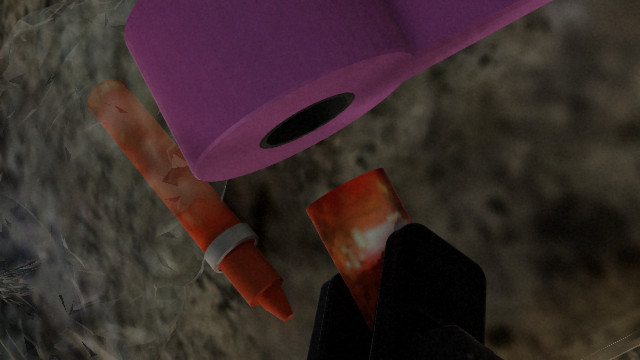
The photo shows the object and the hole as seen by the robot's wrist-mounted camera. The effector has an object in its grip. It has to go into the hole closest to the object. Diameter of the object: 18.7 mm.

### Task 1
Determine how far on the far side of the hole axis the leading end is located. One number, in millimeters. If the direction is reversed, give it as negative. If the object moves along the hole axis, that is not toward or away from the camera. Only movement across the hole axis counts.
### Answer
+2.5

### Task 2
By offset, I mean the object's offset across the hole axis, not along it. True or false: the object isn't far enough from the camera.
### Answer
False
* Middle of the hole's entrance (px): (307, 121)
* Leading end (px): (344, 189)
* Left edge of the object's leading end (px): (306, 210)
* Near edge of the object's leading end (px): (341, 184)
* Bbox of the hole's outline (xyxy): [266, 96, 348, 144]
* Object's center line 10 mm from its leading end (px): (367, 231)
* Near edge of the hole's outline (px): (302, 111)
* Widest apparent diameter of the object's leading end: 88 px
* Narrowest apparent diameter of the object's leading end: 11 px
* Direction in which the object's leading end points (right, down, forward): [-0.47, -0.87, 0.15]
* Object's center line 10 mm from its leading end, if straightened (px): (367, 230)
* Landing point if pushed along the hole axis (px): (308, 123)
